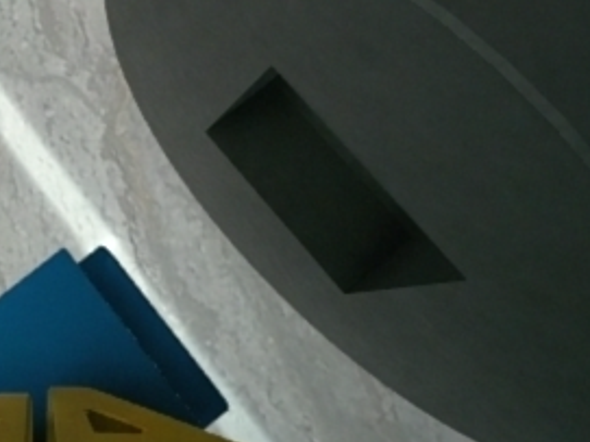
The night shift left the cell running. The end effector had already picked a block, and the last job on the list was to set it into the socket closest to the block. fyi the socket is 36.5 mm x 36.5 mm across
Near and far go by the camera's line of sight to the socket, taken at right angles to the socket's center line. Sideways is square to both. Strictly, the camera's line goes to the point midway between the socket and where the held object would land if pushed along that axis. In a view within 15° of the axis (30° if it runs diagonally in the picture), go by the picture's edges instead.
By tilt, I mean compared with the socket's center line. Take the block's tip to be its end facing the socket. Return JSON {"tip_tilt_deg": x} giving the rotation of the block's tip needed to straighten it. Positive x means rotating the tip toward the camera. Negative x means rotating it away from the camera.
{"tip_tilt_deg": -5.5}
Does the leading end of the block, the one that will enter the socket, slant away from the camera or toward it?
toward
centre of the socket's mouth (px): (312, 192)
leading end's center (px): (156, 320)
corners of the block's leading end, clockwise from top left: (103, 241), (236, 411), (201, 387), (96, 252)
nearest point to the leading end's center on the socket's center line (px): (154, 321)
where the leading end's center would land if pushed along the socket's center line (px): (315, 190)
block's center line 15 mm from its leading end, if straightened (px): (76, 385)
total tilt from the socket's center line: 5.6 degrees
